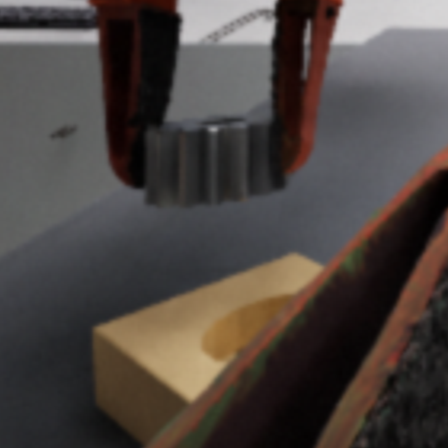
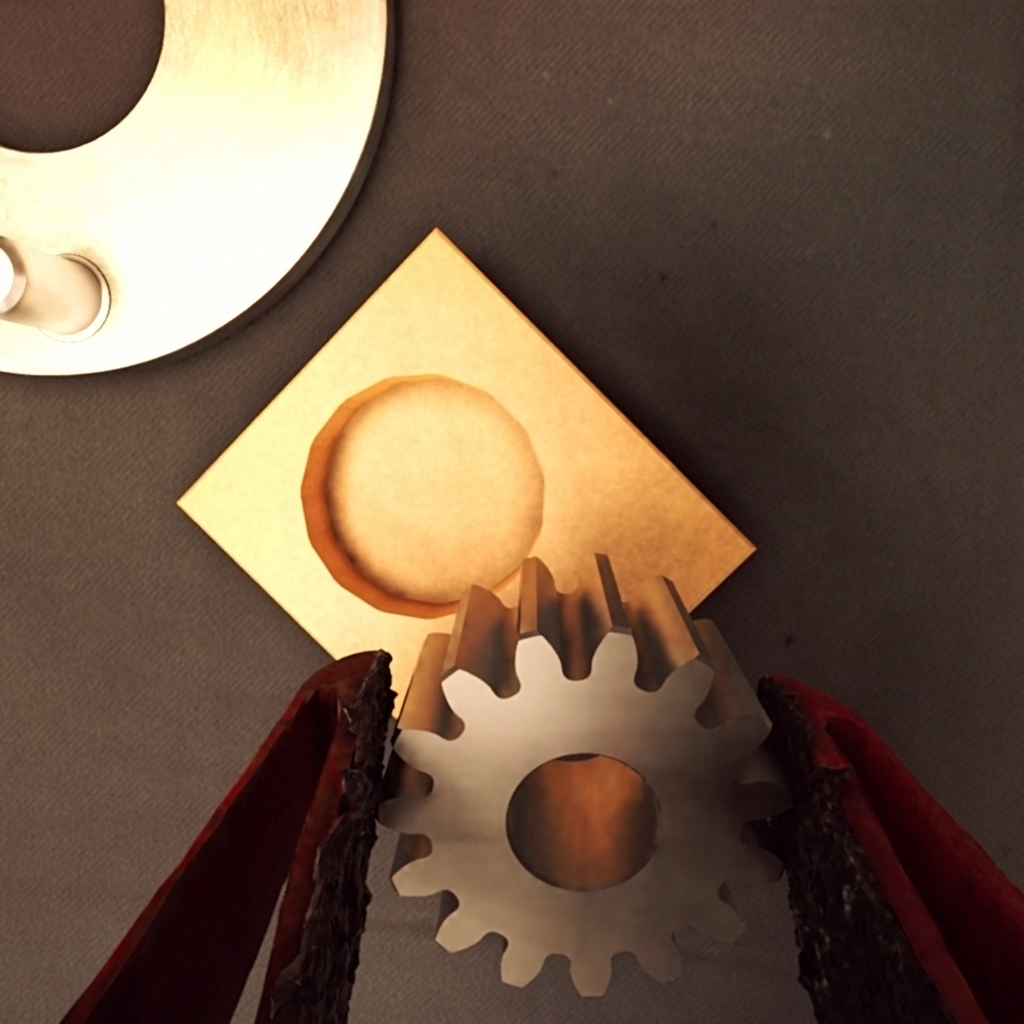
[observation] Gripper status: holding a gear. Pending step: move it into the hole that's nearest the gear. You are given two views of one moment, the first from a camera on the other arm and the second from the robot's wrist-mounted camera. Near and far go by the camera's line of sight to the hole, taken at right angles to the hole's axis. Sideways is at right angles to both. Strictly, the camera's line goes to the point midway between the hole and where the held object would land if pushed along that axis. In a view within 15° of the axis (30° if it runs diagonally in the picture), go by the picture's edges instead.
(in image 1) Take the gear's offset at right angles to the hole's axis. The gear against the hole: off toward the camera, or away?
away
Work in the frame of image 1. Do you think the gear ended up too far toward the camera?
No
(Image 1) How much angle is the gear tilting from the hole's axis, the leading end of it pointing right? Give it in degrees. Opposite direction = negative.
-2
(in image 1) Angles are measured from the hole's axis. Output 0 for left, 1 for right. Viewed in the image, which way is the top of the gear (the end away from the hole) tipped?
1
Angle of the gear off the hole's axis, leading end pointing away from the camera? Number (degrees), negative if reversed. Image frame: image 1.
-9
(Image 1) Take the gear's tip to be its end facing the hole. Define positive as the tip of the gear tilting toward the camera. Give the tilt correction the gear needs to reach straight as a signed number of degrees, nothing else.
-9
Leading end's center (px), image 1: (220, 193)
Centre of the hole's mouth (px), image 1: (278, 325)
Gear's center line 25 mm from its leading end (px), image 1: (220, 122)
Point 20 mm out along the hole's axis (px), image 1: (277, 269)
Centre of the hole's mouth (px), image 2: (421, 497)
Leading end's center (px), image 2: (572, 707)
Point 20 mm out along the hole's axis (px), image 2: (400, 506)
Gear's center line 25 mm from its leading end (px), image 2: (583, 822)
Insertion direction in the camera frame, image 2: [0.05, -0.08, 1.00]
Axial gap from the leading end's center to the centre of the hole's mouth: 38.0 mm
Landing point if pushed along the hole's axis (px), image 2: (568, 639)
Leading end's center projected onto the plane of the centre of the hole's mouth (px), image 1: (223, 294)
